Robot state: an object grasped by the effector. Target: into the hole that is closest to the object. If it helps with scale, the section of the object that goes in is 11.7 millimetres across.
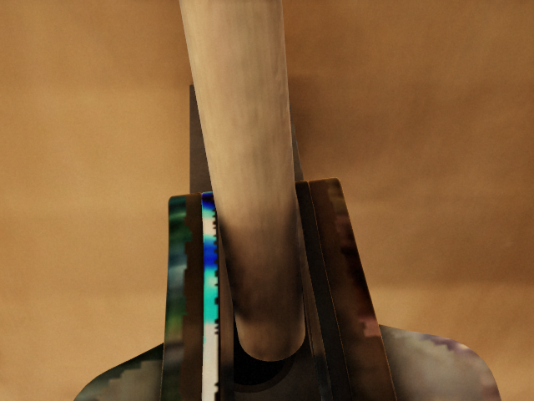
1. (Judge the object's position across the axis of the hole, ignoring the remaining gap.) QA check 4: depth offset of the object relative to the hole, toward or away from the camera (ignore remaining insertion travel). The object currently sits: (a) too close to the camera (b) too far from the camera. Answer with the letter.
b
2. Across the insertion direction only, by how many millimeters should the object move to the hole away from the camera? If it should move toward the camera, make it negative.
-1.5 mm
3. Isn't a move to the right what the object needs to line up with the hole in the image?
No
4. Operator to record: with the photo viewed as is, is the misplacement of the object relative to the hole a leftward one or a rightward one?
Rightward
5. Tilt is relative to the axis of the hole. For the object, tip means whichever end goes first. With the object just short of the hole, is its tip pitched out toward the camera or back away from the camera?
Out toward the camera
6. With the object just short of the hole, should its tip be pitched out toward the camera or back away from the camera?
Back away from the camera
